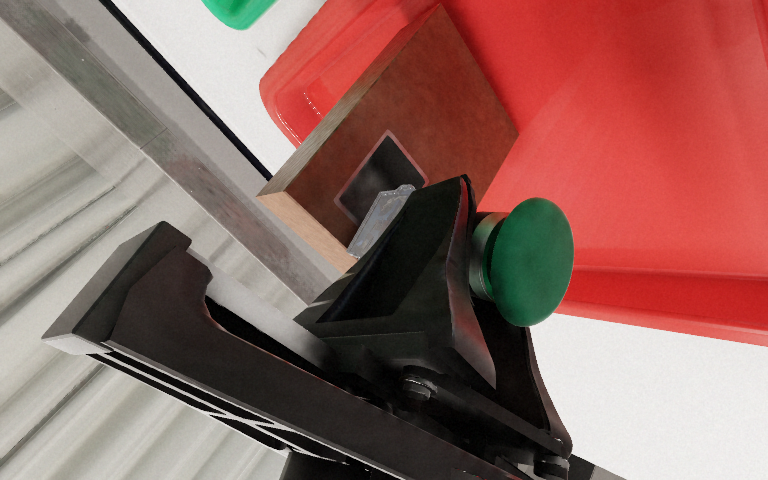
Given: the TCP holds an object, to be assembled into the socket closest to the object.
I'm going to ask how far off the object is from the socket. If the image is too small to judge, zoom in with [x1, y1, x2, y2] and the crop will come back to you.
[250, 80, 570, 400]
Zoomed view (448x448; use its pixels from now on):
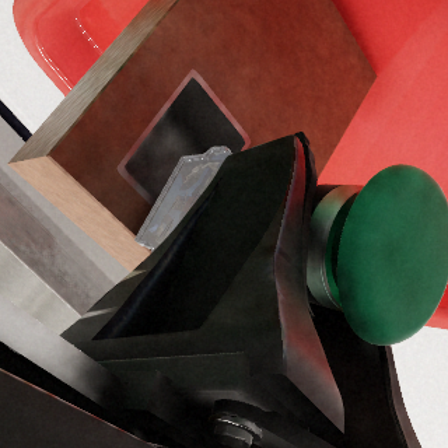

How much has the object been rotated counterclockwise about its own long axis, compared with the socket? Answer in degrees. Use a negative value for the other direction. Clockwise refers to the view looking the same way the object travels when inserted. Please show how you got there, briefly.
Across its leading end, its midline runs from (165, 264) to (211, 181)
Matched to the socket, that would run from (161, 260) to (214, 185)
So it's rolled about 8° counterclockwise
Answer: +8

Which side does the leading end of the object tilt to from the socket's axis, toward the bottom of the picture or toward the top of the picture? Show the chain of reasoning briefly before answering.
Leading end at (188, 221)
50 mm back along its center line: (317, 242)
If it were straight, that would be at (315, 226)
The difference has a component of 16.3 px toward the bottom of the picture
At about 4.23 px/mm, that's 16.3 / 4.23 = 3.9 mm
Its rear end leans asin(3.9 / 50) = 4° that way, so its leading end points toward the top of the picture
Answer: up

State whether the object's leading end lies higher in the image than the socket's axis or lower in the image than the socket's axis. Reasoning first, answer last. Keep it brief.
Leading end at (188, 221), socket at (189, 153)
Gap along the axis ≈ 1.6 mm
Pushed straight in, it lands at (185, 221)
Its miss has a component of 67.8 px toward the bottom of the picture
Scale that way ≈ 3.22 px/mm
Offset = 67.8 / 3.22 = 21.1 mm
Answer: lower

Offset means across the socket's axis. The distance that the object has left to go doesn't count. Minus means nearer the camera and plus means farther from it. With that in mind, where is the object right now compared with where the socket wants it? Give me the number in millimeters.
-2.9 mm

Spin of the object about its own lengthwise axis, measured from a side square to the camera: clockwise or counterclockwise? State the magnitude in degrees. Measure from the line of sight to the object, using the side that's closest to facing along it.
24° clockwise

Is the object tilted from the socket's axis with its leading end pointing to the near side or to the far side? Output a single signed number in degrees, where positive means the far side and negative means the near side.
-1

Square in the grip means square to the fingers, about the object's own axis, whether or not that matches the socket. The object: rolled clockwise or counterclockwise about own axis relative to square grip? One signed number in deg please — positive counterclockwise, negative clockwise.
+6
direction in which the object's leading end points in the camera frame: [-0.60, -0.10, 0.79]
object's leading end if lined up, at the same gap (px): (192, 153)
